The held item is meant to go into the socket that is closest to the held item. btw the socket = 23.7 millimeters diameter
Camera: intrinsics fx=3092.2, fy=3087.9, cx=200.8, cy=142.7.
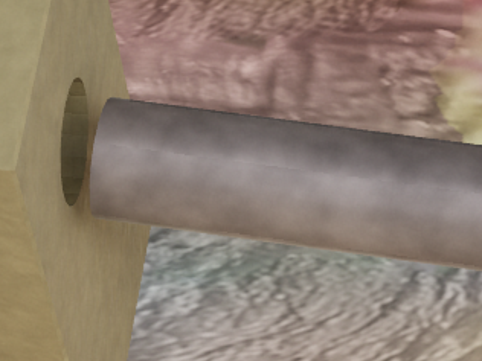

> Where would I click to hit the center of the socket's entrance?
[74, 141]

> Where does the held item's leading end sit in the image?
[103, 157]

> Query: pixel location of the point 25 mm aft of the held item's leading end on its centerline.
[238, 175]

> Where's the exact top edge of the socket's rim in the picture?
[78, 76]

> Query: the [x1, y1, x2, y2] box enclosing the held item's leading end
[89, 97, 116, 217]

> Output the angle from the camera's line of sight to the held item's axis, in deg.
79°

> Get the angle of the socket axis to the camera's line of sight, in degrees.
78°

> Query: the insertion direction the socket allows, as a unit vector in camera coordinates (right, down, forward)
[-0.98, -0.06, 0.17]

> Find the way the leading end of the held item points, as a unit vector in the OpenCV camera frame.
[-0.98, -0.13, 0.16]

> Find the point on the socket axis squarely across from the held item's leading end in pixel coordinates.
[102, 143]

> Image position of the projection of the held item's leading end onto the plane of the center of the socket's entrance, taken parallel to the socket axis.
[75, 156]

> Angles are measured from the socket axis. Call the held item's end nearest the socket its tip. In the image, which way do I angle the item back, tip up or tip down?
Tip down
